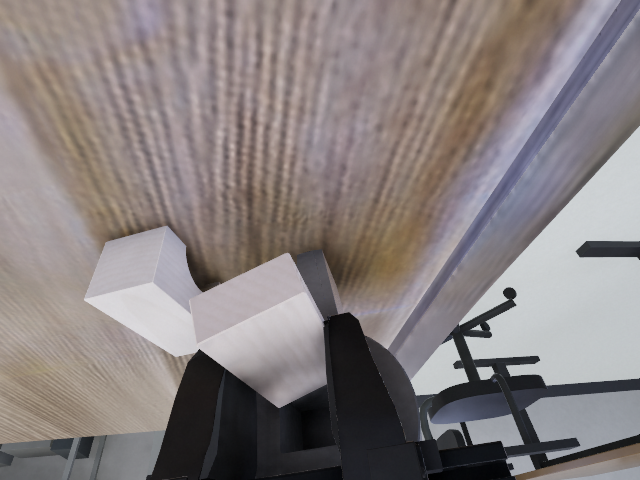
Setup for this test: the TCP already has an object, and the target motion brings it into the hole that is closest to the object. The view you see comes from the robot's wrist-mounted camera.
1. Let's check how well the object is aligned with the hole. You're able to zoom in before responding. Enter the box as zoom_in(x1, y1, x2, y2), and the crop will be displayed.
zoom_in(190, 180, 450, 440)
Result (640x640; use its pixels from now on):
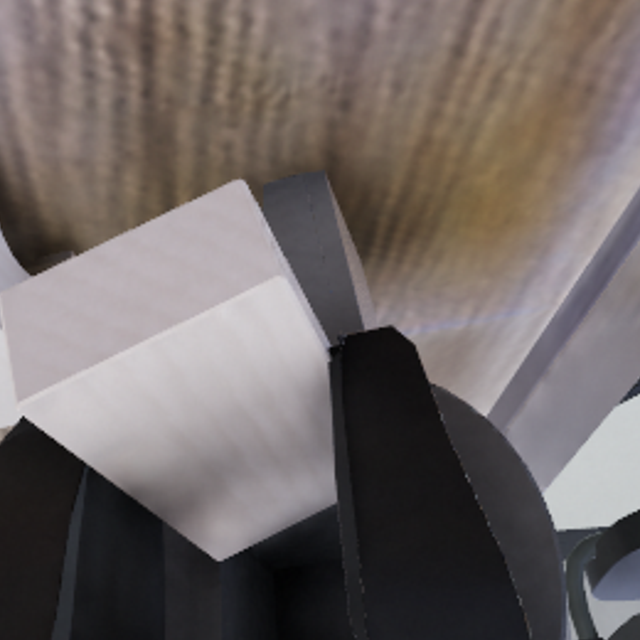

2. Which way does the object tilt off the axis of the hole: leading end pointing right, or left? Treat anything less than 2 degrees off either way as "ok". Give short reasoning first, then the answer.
Leading end at (289, 474)
50 mm back along its center line: (171, 328)
If it were straight, that would be at (169, 331)
The difference has a component of 1.6 px right
At about 8.55 px/mm, that's 1.6 / 8.55 = 0.2 mm
Its tail end leans asin(0.2 / 50) = 0° that way
Final answer: ok

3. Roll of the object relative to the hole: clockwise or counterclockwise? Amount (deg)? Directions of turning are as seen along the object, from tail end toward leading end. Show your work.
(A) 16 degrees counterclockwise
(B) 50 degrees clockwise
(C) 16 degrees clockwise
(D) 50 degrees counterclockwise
Across its leading end, its midline runs from (204, 517) to (373, 432)
Matched to the hole, that would run from (200, 491) to (381, 457)
So it's rolled about 16° counterclockwise
Final answer: A

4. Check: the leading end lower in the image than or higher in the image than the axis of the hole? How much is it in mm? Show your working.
Leading end at (289, 474), hole at (333, 576)
Gap along the axis ≈ 2.0 mm
Pushed straight in, it lands at (293, 478)
Its miss has a component of 100.4 px up in the image
Scale that way ≈ 7.01 px/mm
Offset = 100.4 / 7.01 = 14.3 mm
Final answer: 14.3 mm higher

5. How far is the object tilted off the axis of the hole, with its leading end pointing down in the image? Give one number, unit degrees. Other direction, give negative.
0

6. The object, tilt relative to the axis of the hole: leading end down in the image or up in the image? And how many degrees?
0 degrees

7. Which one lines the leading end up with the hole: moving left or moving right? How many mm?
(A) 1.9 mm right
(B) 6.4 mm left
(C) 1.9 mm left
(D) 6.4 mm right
D

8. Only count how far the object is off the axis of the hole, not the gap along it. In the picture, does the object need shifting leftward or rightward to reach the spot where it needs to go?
It needs shifting rightward.

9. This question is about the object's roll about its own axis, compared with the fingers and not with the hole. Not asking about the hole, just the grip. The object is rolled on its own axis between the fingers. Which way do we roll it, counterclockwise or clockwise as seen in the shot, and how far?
Clockwise, 16°

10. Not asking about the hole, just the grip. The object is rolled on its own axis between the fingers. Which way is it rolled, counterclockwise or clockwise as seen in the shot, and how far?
Counterclockwise, 16°

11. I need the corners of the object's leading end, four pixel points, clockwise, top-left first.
(191, 473), (355, 392), (393, 475), (218, 564)

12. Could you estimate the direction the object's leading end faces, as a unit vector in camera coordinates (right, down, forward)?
[0.24, 0.61, 0.76]

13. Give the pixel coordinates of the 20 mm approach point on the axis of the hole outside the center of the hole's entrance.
(298, 540)

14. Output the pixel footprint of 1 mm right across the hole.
6.7
